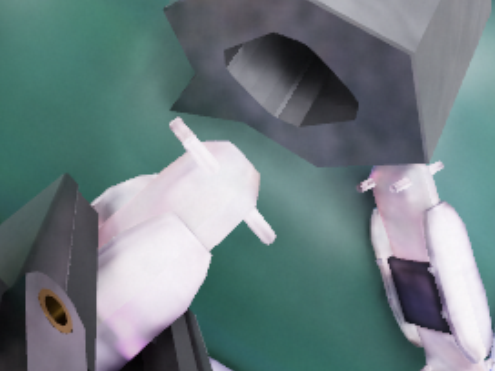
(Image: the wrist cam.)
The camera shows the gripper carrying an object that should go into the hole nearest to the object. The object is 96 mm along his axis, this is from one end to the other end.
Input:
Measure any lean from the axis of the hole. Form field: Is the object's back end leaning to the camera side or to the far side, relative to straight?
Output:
The back end leans 20° to the far side.
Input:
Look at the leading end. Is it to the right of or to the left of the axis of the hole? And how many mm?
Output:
0.5 mm right
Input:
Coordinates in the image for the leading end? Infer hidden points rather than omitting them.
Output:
(243, 157)
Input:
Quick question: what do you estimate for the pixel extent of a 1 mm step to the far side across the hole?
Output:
2.0
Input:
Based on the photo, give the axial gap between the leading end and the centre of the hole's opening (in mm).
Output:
23.9
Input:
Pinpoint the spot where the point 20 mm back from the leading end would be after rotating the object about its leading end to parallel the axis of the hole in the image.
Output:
(199, 229)
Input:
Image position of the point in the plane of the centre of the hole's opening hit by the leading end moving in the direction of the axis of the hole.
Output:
(289, 84)
